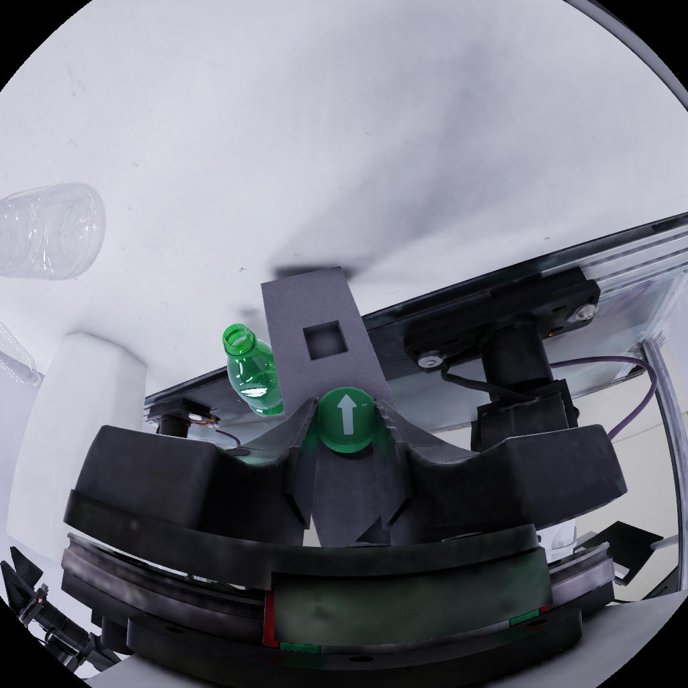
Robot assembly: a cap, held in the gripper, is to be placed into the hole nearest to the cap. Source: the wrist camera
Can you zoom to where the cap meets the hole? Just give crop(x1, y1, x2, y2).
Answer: crop(270, 370, 400, 500)
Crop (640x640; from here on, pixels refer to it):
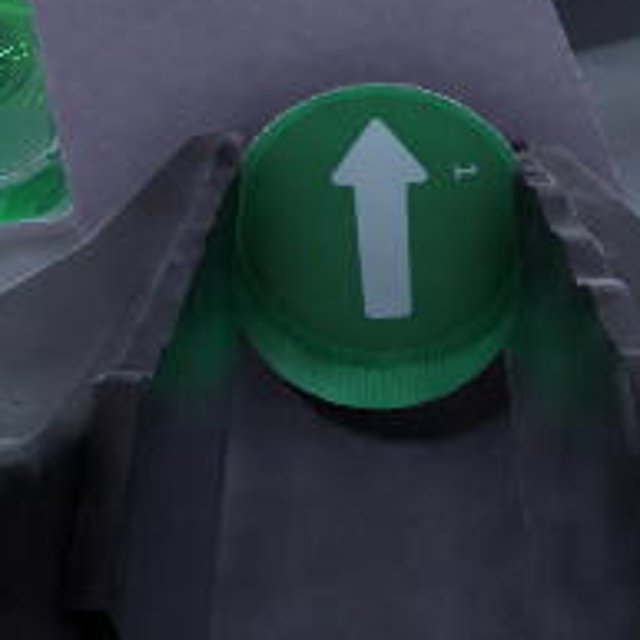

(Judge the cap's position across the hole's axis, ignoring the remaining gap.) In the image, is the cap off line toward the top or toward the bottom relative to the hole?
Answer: Toward the bottom

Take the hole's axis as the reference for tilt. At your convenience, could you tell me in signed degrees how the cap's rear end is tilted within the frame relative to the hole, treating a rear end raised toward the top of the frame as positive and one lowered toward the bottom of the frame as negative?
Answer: +6°

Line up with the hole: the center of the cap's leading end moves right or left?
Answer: right

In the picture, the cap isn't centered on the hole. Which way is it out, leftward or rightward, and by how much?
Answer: Leftward, 3.8 mm

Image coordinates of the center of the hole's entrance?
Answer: [409, 291]

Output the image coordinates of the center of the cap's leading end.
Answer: [377, 266]

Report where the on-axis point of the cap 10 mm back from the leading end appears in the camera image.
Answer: [381, 228]

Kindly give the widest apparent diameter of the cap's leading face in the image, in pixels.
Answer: 299

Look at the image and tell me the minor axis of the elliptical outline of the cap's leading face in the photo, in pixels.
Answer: 275

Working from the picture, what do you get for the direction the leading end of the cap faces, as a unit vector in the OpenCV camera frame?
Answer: [-0.02, 0.59, 0.81]

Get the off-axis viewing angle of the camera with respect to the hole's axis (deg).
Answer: 13

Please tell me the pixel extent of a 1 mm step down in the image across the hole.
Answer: 8.7

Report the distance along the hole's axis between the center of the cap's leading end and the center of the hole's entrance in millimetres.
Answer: Unclear from nearly end-on: about 8 to 25 mm. A side view would help.

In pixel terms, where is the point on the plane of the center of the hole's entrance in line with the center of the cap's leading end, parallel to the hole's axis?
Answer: [374, 302]
